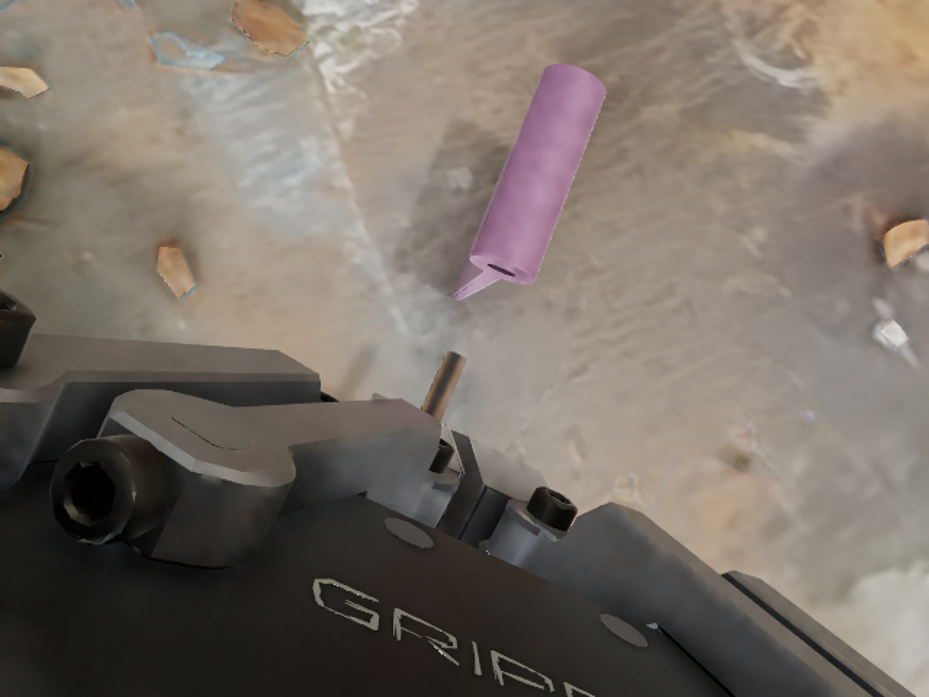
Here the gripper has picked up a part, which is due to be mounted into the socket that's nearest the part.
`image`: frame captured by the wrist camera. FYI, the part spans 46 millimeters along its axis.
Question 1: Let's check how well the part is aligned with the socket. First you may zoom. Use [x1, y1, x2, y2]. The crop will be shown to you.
[290, 170, 590, 470]
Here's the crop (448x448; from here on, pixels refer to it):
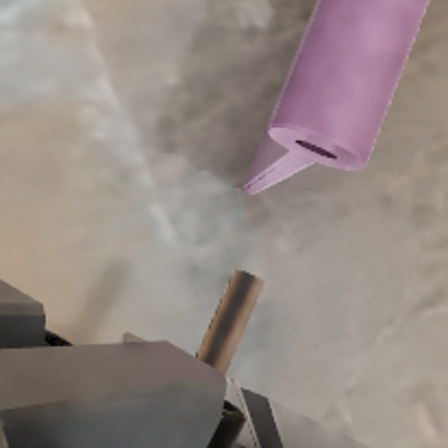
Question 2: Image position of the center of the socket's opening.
(316, 149)
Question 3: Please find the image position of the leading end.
(249, 275)
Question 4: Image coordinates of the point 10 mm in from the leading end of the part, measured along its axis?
(222, 341)
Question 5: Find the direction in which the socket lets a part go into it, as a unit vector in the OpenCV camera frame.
[0.36, -0.92, 0.14]
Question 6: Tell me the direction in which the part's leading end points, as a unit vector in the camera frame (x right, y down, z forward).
[0.36, -0.86, 0.36]
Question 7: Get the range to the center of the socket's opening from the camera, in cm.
17.4 cm
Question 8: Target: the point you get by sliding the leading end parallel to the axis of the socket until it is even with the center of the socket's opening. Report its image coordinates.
(304, 136)
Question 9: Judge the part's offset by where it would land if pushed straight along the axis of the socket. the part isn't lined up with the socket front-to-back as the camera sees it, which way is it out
forward, toward the camera
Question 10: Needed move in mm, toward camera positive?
-4.6 mm
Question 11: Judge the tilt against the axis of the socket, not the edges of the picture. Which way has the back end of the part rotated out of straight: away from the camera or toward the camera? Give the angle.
Toward the camera, 13.2°
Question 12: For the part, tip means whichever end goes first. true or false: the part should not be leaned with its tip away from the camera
true
